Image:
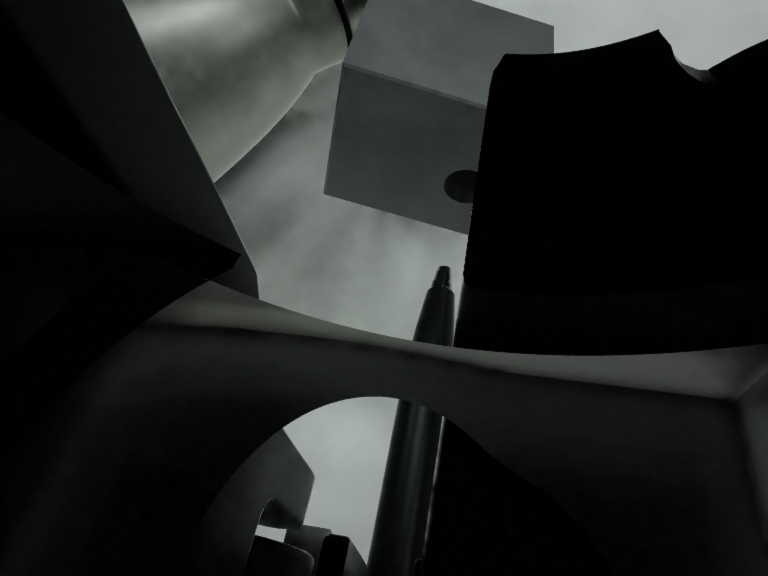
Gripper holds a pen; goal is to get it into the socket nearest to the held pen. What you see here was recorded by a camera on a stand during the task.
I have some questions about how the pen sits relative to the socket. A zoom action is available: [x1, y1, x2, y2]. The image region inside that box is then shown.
[370, 150, 600, 380]
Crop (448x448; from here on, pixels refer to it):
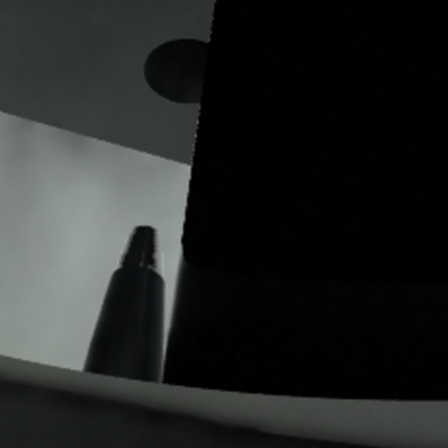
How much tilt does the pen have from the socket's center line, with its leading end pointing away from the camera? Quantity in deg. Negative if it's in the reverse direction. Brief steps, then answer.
If it were straight, the pen would be seen about 53° from end-on
It's seen about 52° from end-on
Its back end leans 53 - 52 = 1° towards the camera, so its leading end points away from the camera
=> 1
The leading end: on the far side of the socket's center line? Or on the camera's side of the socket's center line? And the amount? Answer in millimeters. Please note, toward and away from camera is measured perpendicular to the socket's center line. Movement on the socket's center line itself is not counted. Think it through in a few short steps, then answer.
Leading end at (146, 232), socket at (187, 72)
Gap along the axis ≈ 21.0 mm
Pushed straight in, it lands at (166, 96)
Its miss has a component of 26.1 px away from the camera
Scale that way ≈ 6.04 px/mm
Offset = 26.1 / 6.04 = 4.3 mm
=> far side, 4.3 mm
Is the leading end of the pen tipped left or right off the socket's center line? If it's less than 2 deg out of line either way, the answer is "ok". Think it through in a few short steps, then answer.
Leading end at (146, 232)
10 mm back along its center line: (133, 306)
If it were straight, that would be at (134, 308)
The difference has a component of 1.2 px left
At about 9.6 px/mm, that's 1.2 / 9.6 = 0.1 mm
Its back end leans asin(0.1 / 10) = 1° that way, so its leading end points right
=> ok
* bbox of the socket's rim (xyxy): [143, 39, 232, 103]
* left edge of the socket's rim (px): (143, 67)
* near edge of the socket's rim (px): (192, 39)
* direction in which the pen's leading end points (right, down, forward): [0.20, -0.80, 0.57]
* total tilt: 2 deg
